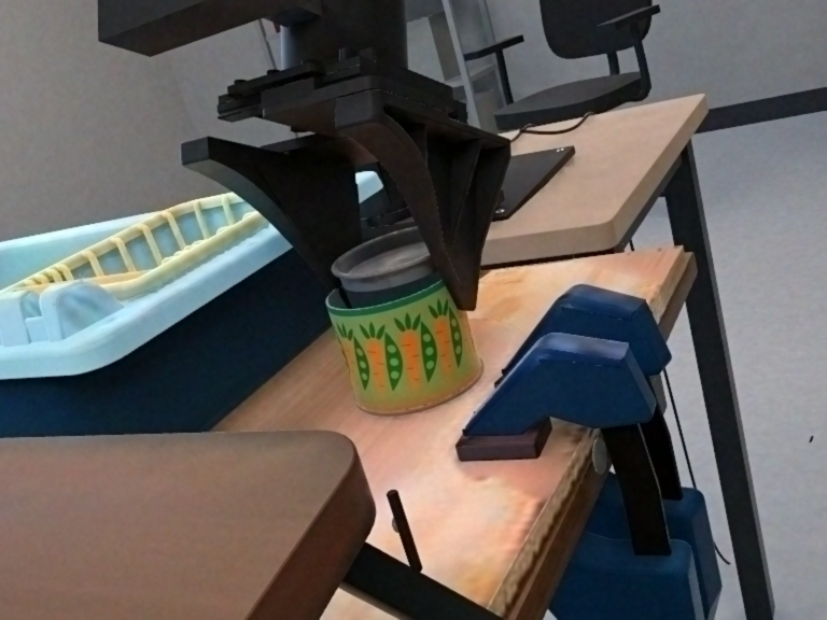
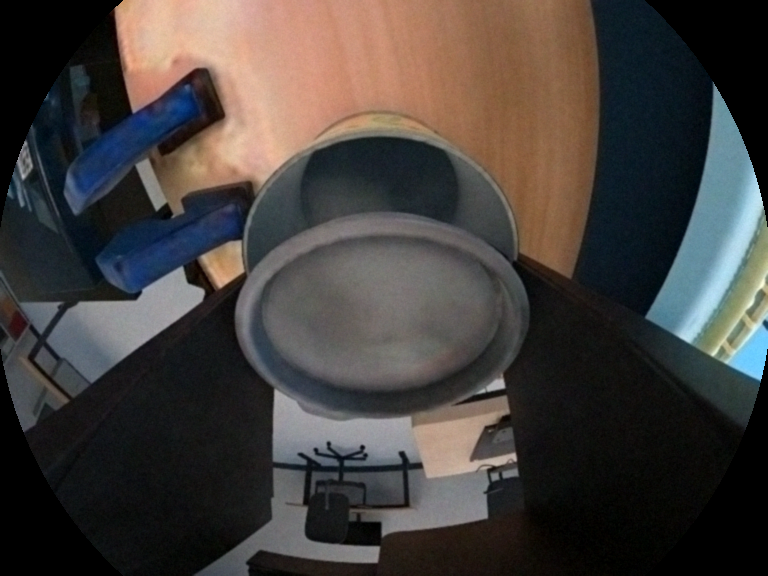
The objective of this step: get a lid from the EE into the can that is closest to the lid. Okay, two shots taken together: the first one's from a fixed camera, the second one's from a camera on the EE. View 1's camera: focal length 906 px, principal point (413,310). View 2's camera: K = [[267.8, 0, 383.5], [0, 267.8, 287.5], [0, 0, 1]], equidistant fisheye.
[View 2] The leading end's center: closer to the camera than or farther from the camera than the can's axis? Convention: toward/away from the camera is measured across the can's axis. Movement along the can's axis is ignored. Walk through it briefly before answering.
View 2: leading end at (382,328), can at (381,281)
View 1: leading end at (401,266), can at (389,282)
Let g be the gap along the axis, d the offset away from view 2's camera, and s the offset to the right in view 2
s ≈ 0.1 mm
In view 2 it looks 11.3 mm out along the axis: 0.62 g + 0.78 d = 11.3
In view 1 it looks 5.5 mm out along the axis: 0.96 g + 0.21 d + 0.19 s = 5.5
Solving: g = 3.1 mm, d = 12.0 mm
=> Farther

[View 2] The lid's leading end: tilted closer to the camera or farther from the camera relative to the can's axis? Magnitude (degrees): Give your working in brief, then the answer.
If it were straight, the lid would be seen about 49° from end-on
It's seen about 48° from end-on
Its tail end leans 49 - 48 = 1° closer to the camera, so its leading end points farther from the camera
=> Farther, 1 degree
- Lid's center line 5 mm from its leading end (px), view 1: (398,257)
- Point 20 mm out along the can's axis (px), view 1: (377,243)
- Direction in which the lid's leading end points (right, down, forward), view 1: [0.29, 0.90, 0.32]
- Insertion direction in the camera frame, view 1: [0.27, 0.91, 0.31]
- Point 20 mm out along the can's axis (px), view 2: (382,356)
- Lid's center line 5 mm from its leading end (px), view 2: (383,344)
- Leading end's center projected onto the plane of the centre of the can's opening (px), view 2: (382,318)
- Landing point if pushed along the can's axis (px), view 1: (403,272)

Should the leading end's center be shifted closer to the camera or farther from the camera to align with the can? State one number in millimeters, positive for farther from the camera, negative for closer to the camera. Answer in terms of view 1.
-9.0

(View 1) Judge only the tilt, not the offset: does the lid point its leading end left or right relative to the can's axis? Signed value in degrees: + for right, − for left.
1

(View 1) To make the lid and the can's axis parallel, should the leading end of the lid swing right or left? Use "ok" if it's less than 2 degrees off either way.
ok
